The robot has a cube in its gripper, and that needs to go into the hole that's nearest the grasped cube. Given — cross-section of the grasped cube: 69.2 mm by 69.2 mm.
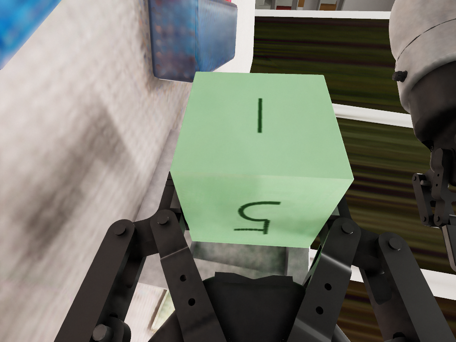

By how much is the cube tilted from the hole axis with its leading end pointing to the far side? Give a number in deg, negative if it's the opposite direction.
-8
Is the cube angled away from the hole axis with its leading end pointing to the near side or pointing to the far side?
Near side
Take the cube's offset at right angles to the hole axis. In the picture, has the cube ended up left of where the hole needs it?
No
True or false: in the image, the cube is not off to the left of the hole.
True
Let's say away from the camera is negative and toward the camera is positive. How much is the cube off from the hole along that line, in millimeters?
-6 mm
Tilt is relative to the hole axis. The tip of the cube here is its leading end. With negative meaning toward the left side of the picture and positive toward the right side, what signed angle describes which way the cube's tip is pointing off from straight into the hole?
-2°
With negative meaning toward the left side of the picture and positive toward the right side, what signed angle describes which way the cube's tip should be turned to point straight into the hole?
+2°
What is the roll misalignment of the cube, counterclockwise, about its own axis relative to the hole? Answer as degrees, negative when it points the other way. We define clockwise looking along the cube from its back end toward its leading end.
7
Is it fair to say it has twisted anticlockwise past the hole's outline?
Yes
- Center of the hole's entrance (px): [243, 218]
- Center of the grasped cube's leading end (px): [250, 195]
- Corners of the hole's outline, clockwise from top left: [209, 172], [293, 184], [287, 276], [187, 256]
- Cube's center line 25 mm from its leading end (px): [253, 172]
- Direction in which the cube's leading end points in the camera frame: [0.01, 0.61, 0.79]
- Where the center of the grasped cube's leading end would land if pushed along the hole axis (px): [249, 211]
